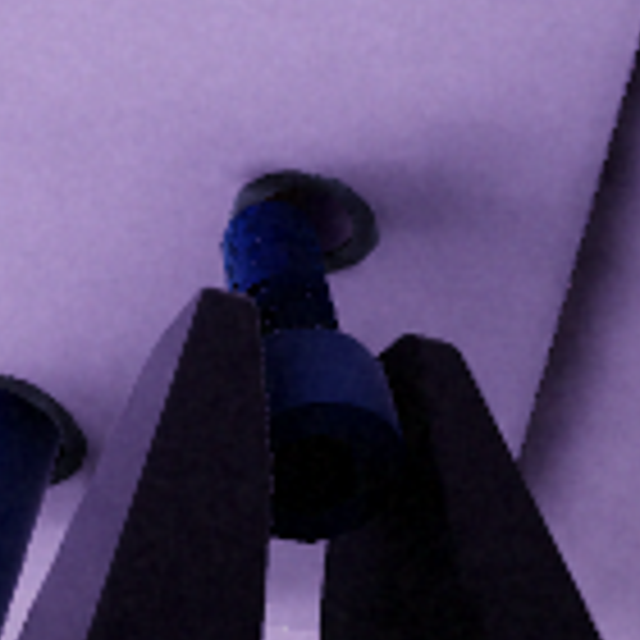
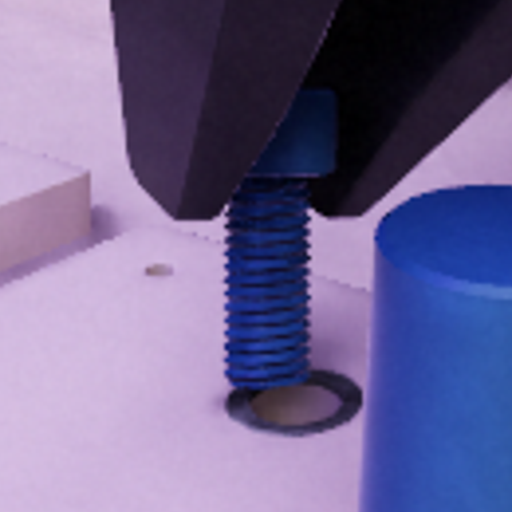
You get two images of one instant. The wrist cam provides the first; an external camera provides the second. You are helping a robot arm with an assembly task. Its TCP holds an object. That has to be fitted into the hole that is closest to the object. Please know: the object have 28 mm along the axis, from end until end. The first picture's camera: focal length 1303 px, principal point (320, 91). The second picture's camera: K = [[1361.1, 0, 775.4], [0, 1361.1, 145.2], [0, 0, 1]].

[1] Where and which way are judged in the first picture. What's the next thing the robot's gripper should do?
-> Swing the object's back end 13 degrees to the left and 14 degrees away from the viewer, pivoting on its leading end. Shift the object 2.8 mm to the right and 1.3 mm away from the viewer. Then push it straight in.
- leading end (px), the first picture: (267, 236)
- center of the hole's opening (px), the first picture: (303, 225)
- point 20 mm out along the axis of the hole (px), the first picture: (272, 412)
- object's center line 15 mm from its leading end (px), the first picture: (290, 348)
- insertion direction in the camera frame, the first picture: [0.11, -0.63, 0.77]
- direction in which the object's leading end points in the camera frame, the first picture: [-0.15, -0.46, 0.88]
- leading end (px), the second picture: (267, 378)
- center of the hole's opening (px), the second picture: (296, 400)
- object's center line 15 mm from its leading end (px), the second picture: (267, 225)
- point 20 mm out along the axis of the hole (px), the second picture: (304, 218)
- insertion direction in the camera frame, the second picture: [-0.16, 0.93, 0.33]
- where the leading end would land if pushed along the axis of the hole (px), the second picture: (265, 408)
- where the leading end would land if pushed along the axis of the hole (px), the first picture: (273, 209)
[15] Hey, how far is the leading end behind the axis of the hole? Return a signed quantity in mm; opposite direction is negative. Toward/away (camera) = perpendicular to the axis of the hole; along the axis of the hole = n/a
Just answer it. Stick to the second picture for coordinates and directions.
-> -1.3
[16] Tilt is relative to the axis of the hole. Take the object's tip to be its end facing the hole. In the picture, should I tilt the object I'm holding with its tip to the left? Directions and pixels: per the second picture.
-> Yes
